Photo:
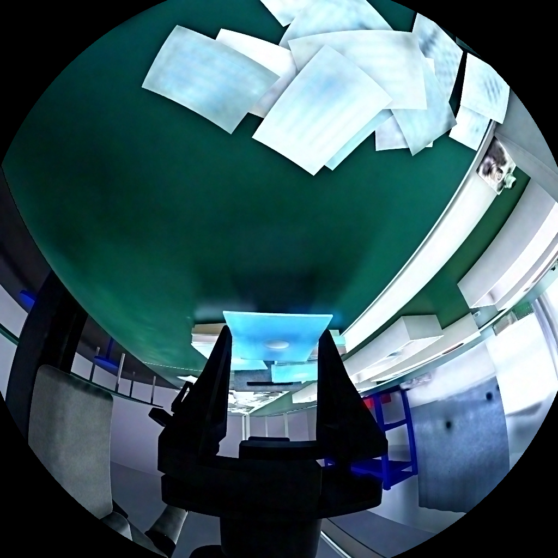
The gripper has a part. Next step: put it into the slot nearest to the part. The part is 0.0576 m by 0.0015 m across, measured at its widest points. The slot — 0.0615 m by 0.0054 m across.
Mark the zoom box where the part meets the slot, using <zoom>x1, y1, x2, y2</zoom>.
<zoom>200, 280, 340, 420</zoom>
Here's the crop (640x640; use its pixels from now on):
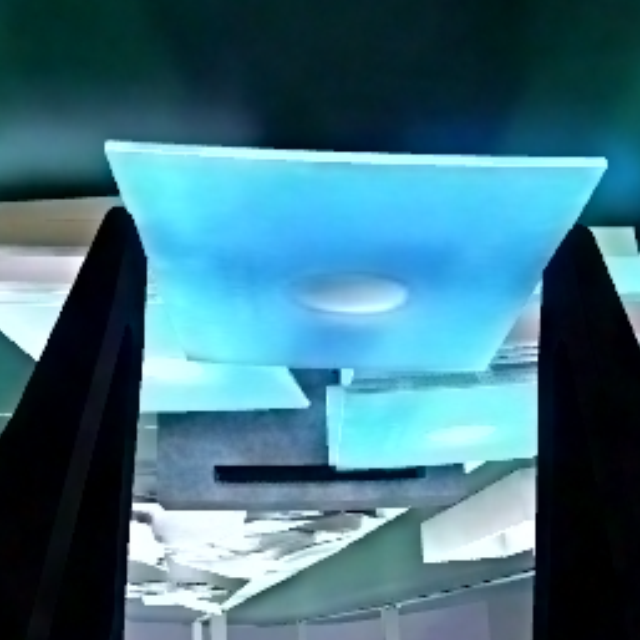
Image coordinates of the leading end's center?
(336, 366)
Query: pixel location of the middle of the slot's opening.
(319, 473)
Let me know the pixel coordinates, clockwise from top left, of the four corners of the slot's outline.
(213, 464), (424, 460), (425, 478), (213, 482)
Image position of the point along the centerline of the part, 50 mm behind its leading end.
(346, 273)
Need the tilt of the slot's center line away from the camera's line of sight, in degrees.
10°
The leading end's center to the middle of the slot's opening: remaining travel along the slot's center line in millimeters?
Hard to tell from nearly end-on: about 95 to 125 mm. A look from the side would settle it.
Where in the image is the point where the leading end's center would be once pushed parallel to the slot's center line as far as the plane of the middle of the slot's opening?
(314, 462)
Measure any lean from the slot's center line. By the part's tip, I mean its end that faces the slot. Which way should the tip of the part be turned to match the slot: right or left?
Left
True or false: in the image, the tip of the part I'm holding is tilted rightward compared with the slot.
True
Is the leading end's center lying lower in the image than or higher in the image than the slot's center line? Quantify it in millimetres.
higher, 3.2 mm
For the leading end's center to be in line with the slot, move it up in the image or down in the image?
down
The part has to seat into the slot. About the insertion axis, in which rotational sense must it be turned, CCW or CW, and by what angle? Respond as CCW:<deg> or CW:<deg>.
CCW:4
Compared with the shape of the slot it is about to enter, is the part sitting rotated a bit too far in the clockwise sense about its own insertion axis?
Yes
